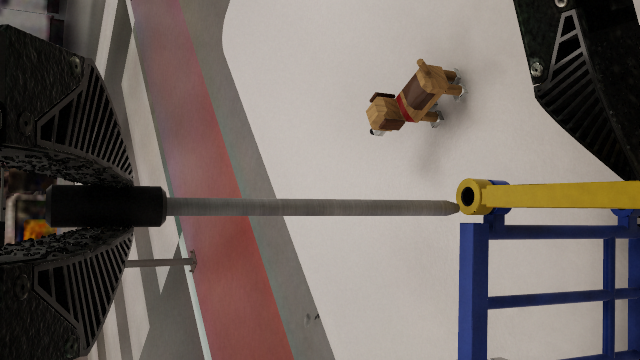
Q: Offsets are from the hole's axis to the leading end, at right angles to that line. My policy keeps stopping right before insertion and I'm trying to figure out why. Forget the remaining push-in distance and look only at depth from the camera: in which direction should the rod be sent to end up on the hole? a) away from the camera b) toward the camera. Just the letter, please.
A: b
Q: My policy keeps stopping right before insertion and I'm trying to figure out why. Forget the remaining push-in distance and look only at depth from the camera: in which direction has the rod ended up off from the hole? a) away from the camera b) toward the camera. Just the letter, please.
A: a
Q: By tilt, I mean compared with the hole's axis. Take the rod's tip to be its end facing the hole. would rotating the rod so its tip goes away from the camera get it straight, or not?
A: yes
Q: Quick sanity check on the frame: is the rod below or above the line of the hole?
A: Below
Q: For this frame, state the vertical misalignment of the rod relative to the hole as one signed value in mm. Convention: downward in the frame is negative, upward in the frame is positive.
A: -4.6 mm
